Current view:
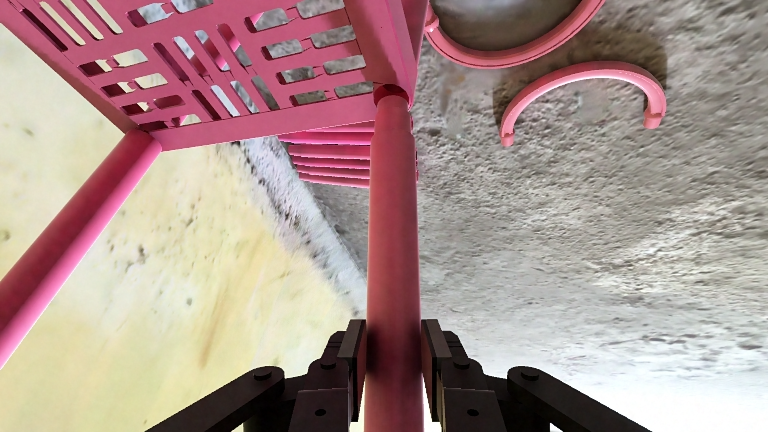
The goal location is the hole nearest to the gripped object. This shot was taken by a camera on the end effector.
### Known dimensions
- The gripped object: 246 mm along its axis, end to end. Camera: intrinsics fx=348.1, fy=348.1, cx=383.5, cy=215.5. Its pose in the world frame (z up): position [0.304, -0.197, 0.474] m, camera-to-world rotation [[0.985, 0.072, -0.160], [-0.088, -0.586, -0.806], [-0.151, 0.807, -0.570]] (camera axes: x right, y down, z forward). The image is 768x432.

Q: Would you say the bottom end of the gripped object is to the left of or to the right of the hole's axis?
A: Right
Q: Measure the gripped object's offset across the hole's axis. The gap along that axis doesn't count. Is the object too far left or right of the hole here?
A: right
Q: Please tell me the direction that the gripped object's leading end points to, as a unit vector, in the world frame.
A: [-0.12, 0.24, -0.96]
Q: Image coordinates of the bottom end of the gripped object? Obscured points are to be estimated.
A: [392, 106]
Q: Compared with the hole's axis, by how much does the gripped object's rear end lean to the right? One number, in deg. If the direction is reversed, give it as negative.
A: 10
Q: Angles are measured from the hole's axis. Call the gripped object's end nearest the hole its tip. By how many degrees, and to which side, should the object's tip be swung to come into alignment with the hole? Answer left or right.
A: 10 degrees, right
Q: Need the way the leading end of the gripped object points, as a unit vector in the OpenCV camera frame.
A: [0.01, -0.93, 0.37]
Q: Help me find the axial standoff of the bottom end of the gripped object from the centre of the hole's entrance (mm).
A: 5.5 mm
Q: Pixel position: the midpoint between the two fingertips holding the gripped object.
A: [393, 348]
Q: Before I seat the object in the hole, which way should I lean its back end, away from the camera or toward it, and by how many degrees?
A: Toward the camera, by 12 degrees.
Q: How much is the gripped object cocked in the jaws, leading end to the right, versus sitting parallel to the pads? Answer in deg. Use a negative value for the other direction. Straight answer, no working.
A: 0
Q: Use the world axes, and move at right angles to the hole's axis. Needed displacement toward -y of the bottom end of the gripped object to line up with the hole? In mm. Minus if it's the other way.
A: -0.3
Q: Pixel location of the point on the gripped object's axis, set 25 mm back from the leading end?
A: [392, 142]
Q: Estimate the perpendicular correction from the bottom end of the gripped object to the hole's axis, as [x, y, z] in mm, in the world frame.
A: [-1.7, 0.3, 0.0]
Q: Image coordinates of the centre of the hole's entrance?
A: [391, 99]
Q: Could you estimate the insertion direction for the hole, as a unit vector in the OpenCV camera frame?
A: [0.15, -0.81, 0.57]
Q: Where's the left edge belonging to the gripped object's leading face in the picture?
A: [377, 104]
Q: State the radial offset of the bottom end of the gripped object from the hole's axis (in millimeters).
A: 1.7 mm
